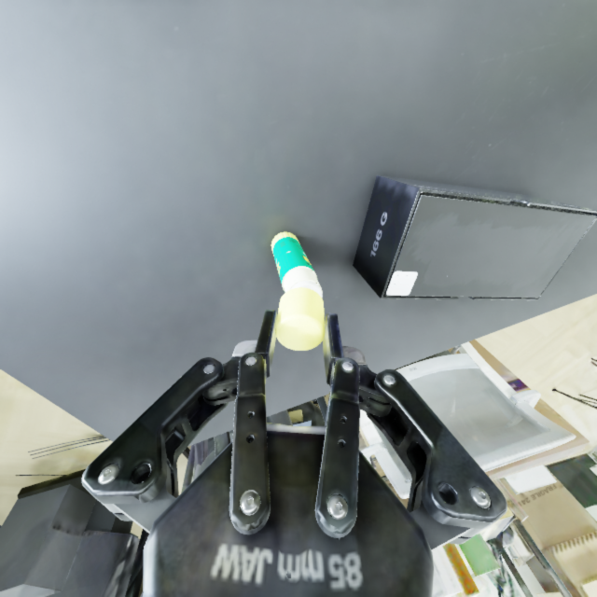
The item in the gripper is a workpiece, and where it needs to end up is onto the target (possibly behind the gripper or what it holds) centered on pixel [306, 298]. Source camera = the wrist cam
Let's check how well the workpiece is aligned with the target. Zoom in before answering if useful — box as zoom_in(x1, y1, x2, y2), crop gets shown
zoom_in(240, 270, 340, 370)
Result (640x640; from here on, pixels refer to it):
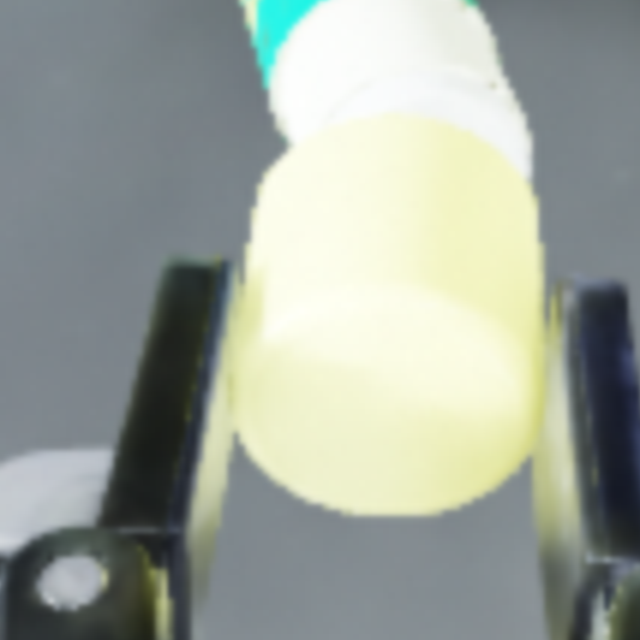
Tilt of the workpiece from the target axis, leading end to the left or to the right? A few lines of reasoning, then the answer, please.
Leading end at (396, 227)
20 mm back along its center line: (389, 350)
If it were straight, that would be at (436, 338)
The difference has a component of 48.3 px to the left
At about 10.06 px/mm, that's 48.3 / 10.06 = 4.8 mm
Its back end leans asin(4.8 / 20) = 14° that way, so its leading end points to the right
Answer: right
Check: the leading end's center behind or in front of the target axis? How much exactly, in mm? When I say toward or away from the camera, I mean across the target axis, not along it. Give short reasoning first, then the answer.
Leading end at (396, 227), target at (427, 186)
Gap along the axis ≈ 10.5 mm
Pushed straight on, it lands at (378, 177)
Its miss has a component of 25.7 px toward the viewer
Scale that way ≈ 7.11 px/mm
Offset = 25.7 / 7.11 = 3.6 mm
Answer: 3.6 mm in front
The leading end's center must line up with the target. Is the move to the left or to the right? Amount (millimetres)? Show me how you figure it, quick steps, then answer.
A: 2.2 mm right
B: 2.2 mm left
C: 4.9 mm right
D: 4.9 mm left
Leading end at (396, 227), target at (427, 186)
Gap along the axis ≈ 10.5 mm
Pushed straight on, it lands at (378, 177)
Its miss has a component of 42.8 px to the left
Scale that way ≈ 8.7 px/mm
Offset = 42.8 / 8.7 = 4.9 mm
Answer: C
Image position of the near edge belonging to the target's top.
(395, 100)
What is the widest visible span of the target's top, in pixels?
216
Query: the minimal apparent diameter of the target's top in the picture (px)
175
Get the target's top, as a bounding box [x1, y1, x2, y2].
[320, 93, 532, 273]
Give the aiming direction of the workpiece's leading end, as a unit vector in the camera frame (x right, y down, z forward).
[0.04, -0.60, 0.80]
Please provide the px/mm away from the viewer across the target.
7.0
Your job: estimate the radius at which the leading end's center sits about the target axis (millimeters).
6.1
